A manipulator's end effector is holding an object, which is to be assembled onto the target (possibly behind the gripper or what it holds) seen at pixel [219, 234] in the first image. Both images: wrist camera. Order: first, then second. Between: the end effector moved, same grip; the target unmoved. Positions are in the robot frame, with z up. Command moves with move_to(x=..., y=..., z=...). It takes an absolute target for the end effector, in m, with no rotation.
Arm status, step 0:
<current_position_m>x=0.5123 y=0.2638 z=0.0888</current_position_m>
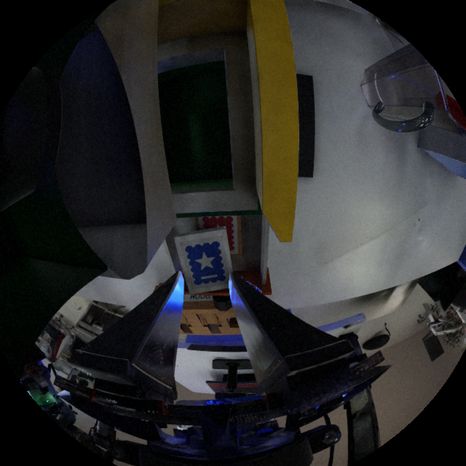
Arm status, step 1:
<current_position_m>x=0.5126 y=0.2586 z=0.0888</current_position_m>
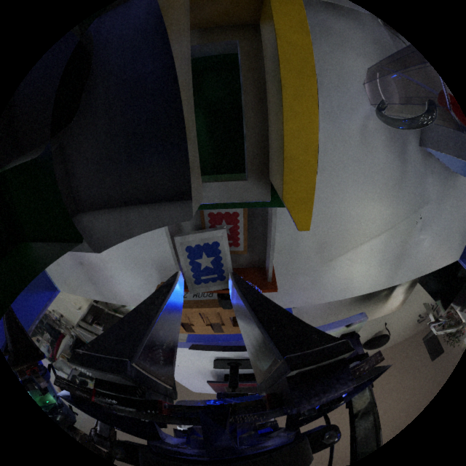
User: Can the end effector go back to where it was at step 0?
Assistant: move_to(x=0.5123, y=0.2638, z=0.0888)

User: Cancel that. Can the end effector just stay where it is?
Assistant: move_to(x=0.5126, y=0.2586, z=0.0888)
